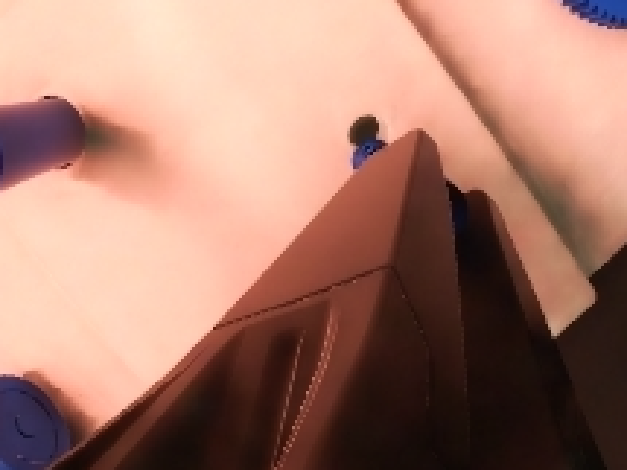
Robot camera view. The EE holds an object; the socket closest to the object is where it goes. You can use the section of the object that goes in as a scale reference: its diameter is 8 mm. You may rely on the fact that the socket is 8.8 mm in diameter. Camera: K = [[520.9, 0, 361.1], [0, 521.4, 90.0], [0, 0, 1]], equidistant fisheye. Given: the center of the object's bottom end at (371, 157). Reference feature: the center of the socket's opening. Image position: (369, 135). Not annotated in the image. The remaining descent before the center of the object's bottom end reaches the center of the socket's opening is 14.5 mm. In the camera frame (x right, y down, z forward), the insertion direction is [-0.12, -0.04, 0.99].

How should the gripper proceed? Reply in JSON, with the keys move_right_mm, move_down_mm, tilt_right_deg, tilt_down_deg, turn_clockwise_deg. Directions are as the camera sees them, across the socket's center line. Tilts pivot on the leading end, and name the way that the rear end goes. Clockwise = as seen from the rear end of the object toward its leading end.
{"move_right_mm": 1.6, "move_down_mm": -2.5, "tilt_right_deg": -10, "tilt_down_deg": -10, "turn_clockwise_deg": 0}
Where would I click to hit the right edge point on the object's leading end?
(391, 155)
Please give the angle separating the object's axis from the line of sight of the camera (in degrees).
27 degrees
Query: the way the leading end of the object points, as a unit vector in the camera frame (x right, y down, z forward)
[-0.29, -0.21, 0.93]
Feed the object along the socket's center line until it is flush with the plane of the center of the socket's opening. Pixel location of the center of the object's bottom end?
(361, 146)
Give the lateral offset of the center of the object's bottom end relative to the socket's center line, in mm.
3.0 mm
